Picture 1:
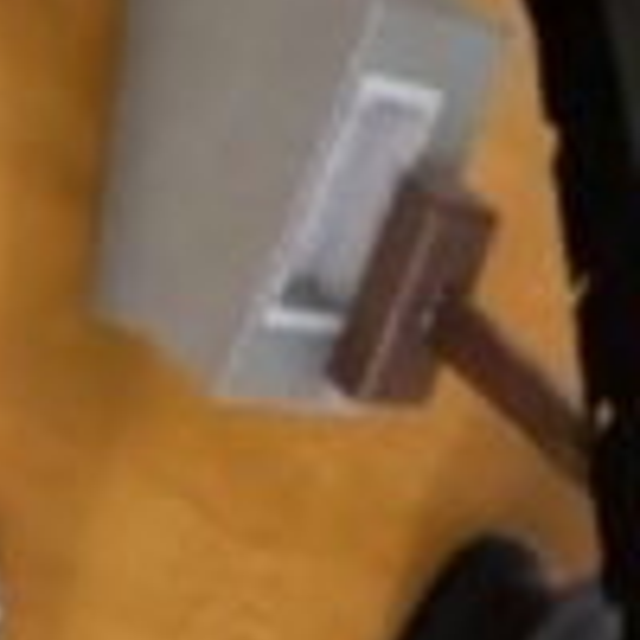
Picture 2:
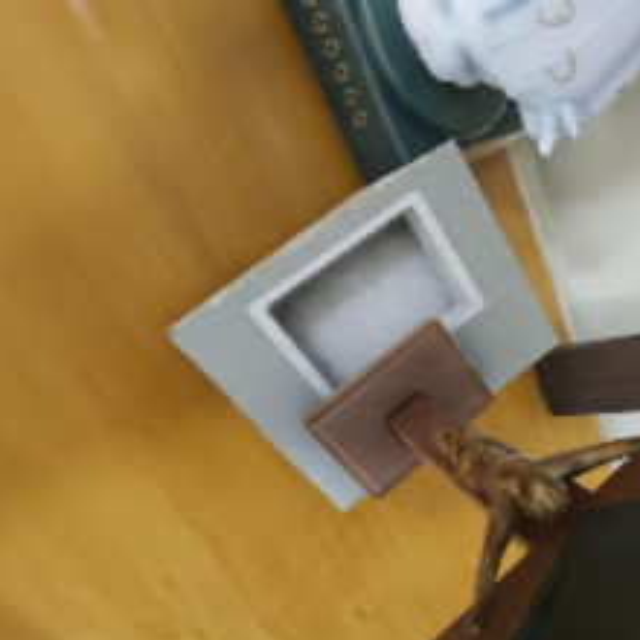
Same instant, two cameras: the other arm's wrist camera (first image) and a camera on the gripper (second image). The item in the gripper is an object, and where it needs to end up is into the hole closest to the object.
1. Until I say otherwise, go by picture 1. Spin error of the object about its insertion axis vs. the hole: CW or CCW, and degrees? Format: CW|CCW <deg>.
CCW 2
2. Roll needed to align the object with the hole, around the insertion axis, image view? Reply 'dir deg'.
cw 2
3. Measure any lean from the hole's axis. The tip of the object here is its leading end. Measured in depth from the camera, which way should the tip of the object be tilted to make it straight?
Toward the camera
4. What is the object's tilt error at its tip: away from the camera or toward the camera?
The tip is off by 4° away from the camera.
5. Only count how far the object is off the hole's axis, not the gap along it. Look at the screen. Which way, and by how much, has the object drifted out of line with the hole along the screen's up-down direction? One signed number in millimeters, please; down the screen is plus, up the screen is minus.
+6.9 mm
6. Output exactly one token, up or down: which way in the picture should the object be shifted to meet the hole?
up
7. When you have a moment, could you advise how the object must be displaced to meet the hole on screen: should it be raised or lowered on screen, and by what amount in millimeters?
Raised, 6.9 mm
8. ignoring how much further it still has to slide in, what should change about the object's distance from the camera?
make it closer
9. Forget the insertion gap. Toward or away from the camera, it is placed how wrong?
Too far away from the camera
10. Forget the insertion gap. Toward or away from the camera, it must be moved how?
Toward the camera
